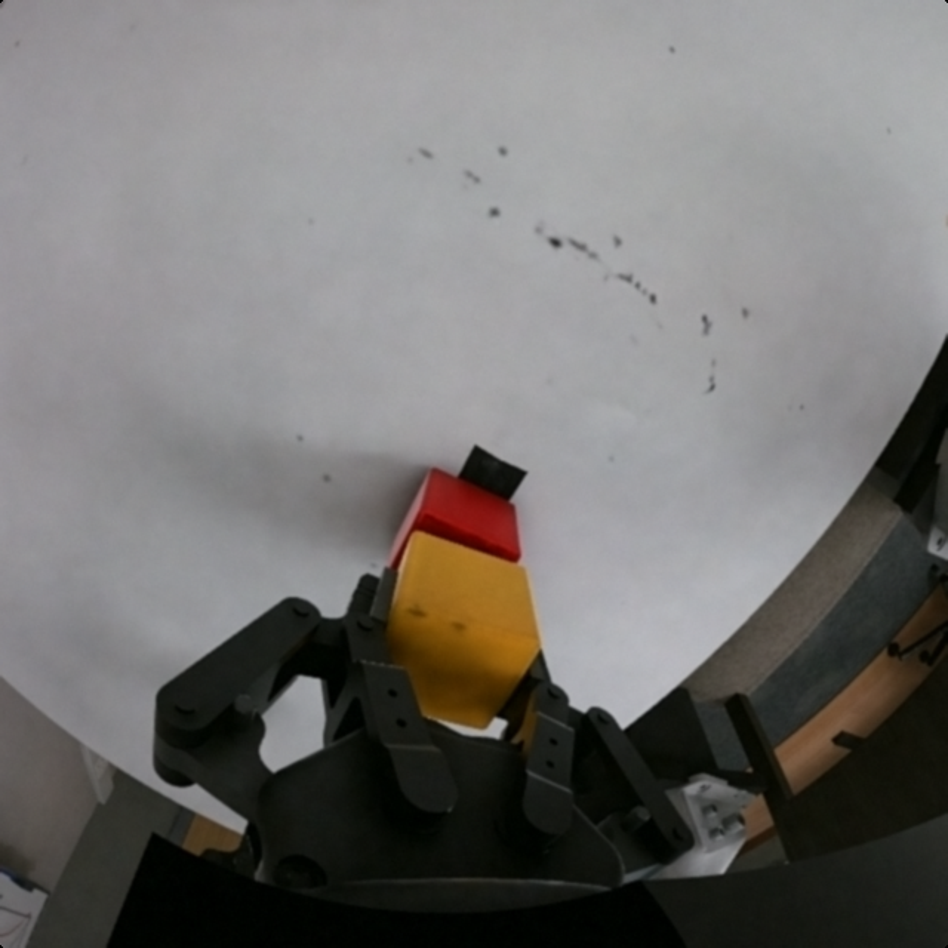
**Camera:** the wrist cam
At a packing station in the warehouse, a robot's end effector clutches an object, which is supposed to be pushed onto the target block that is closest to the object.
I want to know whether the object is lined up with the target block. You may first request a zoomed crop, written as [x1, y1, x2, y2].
[250, 460, 570, 780]
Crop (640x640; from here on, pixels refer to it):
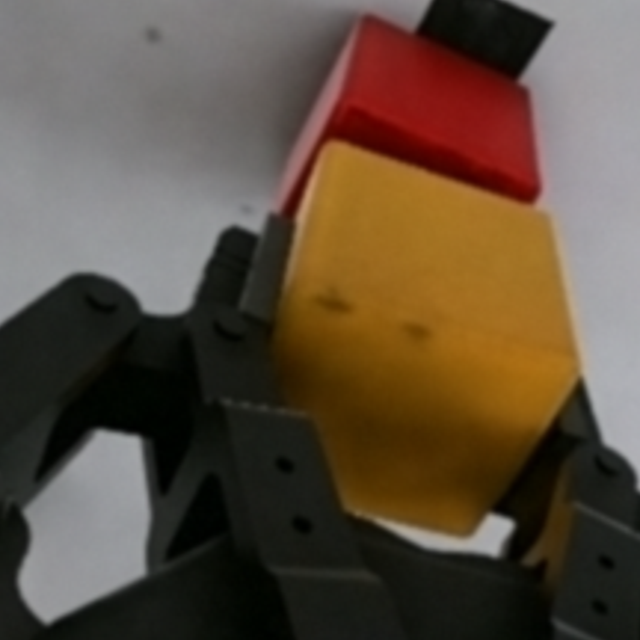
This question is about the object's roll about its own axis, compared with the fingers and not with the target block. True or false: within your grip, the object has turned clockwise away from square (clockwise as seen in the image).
False
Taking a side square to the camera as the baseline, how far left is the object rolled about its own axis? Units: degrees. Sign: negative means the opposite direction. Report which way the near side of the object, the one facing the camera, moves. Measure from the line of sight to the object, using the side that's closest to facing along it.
-17.1
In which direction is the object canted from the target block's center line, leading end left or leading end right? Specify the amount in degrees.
left, 1.3°
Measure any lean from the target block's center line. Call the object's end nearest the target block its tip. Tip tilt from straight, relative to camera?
3.4° away from the camera.
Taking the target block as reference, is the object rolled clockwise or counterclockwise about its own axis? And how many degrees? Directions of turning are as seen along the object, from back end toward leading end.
counterclockwise, 5.4°
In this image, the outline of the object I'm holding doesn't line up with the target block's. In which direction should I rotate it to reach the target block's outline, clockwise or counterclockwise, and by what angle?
Clockwise, 5.4°.
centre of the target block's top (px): (395, 231)
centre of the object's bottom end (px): (402, 267)
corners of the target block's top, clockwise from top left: (339, 99), (545, 191), (442, 340), (255, 264)
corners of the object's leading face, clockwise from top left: (328, 133), (555, 210), (465, 377), (261, 314)
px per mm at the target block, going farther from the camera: 3.8
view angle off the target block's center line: 36.4°
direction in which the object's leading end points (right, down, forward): [-0.01, -0.35, 0.94]
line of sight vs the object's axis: 35.3°
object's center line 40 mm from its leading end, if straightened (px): (387, 411)
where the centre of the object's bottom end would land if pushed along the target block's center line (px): (405, 236)
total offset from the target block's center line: 2.5 mm
